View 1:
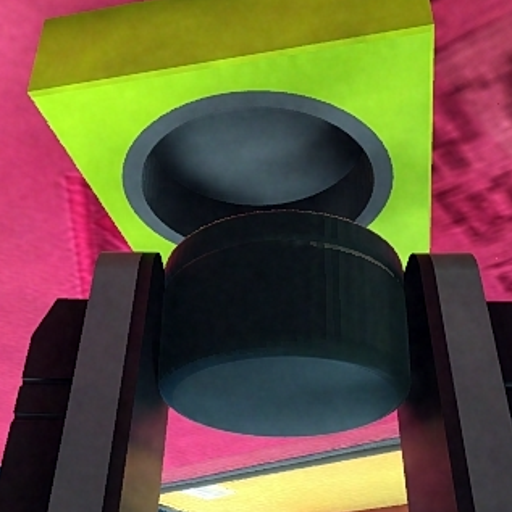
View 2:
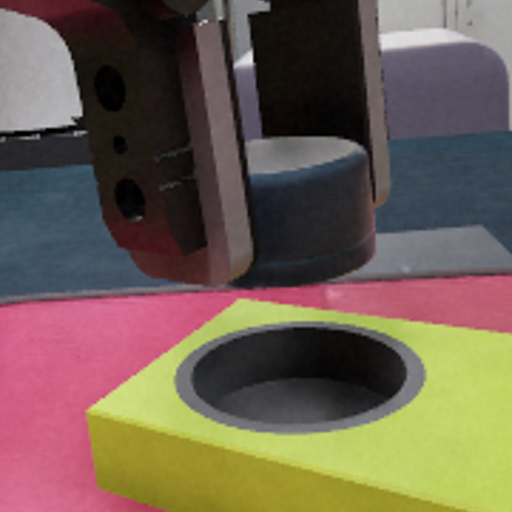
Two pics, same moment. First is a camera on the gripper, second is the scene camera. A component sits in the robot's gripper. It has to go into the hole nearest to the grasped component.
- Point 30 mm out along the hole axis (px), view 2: x=282, y=197
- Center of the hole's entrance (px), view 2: x=296, y=369
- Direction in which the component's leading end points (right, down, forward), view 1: [0.02, -0.86, 0.50]
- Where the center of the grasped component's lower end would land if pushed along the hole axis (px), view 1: x=280, y=171
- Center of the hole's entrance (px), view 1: x=257, y=190
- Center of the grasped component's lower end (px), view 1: x=282, y=278
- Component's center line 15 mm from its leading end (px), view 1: x=283, y=382
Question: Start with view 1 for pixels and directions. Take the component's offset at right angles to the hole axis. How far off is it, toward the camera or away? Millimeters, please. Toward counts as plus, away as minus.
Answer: +4.5 mm
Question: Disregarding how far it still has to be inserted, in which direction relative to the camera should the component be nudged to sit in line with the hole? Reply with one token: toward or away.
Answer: away
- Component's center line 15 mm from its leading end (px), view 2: x=271, y=169
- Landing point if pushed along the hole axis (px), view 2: x=286, y=355
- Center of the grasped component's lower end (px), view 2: x=279, y=255
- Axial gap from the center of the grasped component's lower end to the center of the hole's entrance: 18.5 mm
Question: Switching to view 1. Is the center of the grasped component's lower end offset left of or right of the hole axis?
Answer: Right
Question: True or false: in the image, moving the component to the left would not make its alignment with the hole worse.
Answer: True
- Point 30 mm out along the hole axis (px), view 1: x=257, y=370
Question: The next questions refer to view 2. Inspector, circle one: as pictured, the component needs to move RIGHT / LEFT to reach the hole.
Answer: Right
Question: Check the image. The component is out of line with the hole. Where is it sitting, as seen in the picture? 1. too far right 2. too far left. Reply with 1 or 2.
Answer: 2
